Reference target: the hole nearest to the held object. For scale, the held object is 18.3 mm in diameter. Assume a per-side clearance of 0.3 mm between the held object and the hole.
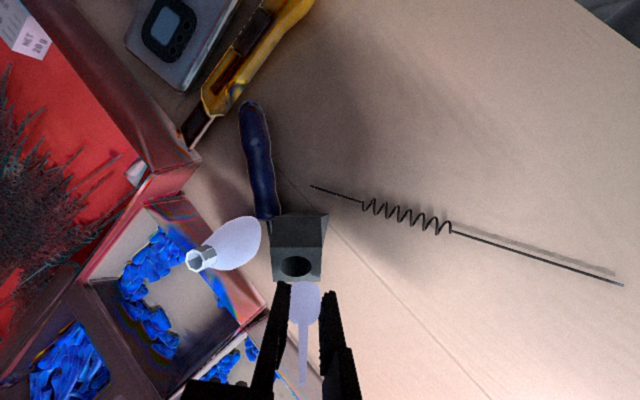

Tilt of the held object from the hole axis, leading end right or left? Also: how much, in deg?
0°

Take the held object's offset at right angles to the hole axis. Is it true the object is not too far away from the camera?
Yes

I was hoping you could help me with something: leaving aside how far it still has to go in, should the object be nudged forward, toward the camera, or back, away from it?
back
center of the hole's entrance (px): (295, 266)
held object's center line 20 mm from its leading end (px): (303, 326)
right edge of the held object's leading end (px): (320, 291)
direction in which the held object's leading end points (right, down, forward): [-0.03, -0.58, 0.82]
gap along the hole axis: 18.7 mm
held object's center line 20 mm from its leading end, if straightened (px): (303, 327)
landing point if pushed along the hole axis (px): (304, 264)
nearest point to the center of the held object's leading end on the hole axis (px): (294, 293)
